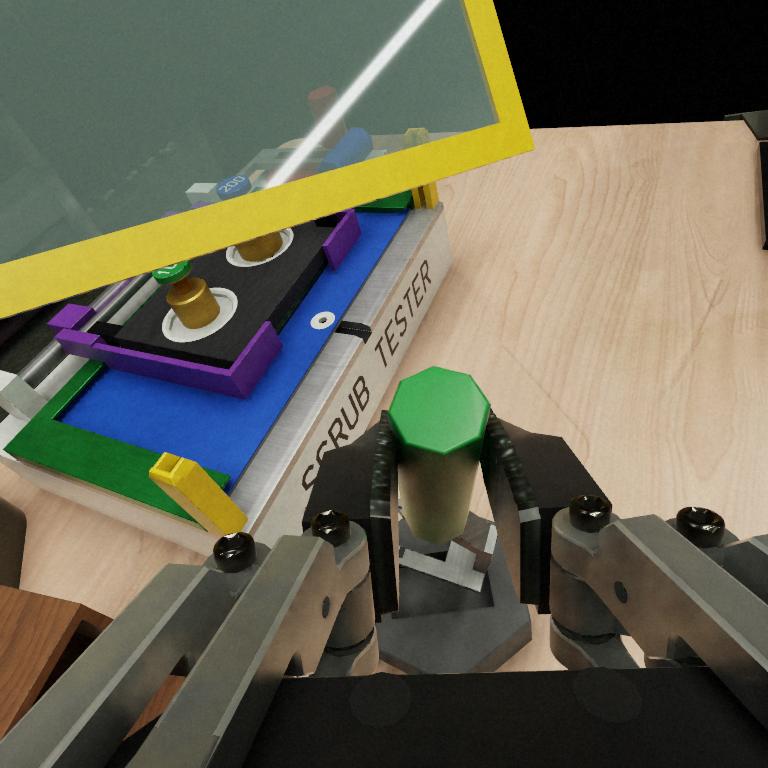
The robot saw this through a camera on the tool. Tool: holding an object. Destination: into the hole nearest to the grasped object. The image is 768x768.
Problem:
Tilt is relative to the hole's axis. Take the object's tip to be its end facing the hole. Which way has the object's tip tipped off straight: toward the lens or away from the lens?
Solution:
Away from the lens, by 11.9°.
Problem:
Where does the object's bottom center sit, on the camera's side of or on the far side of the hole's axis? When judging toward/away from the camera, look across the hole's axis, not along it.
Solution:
Far side
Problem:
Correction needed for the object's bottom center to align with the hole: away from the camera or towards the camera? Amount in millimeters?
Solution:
Towards, 3 mm
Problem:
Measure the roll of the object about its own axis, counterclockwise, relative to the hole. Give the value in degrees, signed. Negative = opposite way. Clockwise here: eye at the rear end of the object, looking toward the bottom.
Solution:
-23.9
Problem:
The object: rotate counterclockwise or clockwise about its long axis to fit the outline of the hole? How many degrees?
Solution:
Counterclockwise, 23.9 deg
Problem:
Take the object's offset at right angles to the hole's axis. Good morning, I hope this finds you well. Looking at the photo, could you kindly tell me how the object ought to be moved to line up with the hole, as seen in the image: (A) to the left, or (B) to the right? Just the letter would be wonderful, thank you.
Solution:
A
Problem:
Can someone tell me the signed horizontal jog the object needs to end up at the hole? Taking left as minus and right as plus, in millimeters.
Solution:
-4 mm
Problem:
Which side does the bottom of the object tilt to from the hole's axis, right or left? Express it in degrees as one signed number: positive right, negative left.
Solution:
-5.0
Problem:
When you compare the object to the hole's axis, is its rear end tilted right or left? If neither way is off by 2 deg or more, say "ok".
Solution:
Right
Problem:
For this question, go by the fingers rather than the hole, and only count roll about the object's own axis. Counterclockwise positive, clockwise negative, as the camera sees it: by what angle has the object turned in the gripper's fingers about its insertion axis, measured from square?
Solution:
-21.3°
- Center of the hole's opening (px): (438, 581)
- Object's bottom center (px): (436, 545)
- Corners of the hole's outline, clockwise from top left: (388, 559), (483, 545), (494, 606), (391, 619)
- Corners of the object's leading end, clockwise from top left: (397, 502), (494, 533), (480, 594), (377, 558)
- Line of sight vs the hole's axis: 21.2 deg
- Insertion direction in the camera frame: [0.22, 0.64, 0.73]
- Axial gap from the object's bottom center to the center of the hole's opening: 27 mm
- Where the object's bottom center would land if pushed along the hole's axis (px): (445, 571)
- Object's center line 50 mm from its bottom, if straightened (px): (414, 482)
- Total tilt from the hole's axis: 12.9 deg
